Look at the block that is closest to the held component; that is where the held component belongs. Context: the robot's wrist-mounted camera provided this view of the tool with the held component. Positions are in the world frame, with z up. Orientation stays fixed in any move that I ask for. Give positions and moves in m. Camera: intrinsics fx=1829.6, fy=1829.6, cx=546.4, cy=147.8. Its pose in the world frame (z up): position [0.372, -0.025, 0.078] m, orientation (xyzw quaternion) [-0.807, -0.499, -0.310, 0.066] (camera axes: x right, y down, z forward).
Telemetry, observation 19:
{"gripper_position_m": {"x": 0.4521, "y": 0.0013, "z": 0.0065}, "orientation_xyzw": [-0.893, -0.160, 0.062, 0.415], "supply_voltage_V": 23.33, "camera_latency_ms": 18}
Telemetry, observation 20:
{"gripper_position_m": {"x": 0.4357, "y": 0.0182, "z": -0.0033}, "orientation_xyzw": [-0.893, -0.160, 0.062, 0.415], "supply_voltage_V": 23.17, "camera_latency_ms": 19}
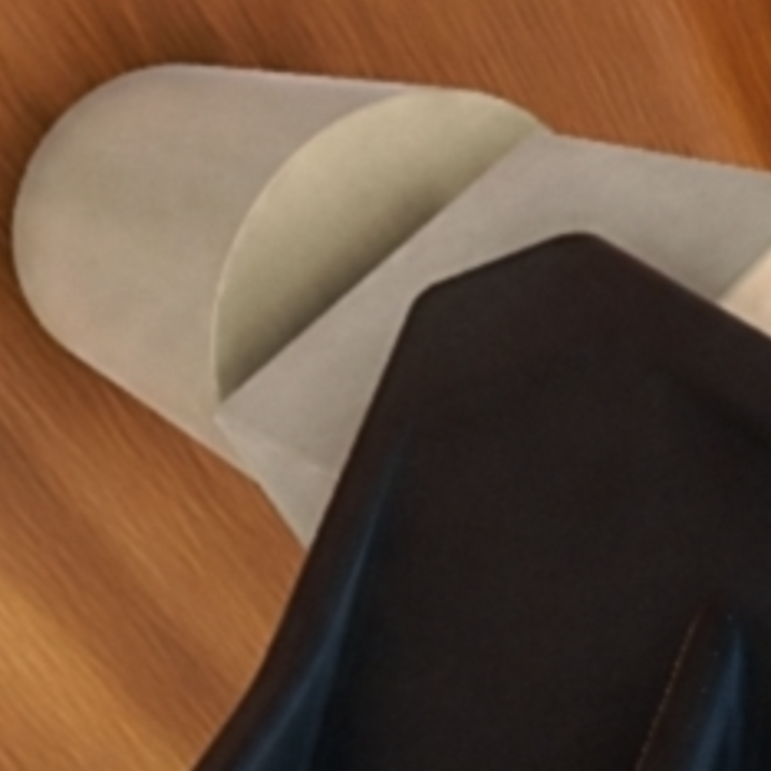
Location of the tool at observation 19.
{"x": 0.4521, "y": 0.0013, "z": 0.0065}
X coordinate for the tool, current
0.4357
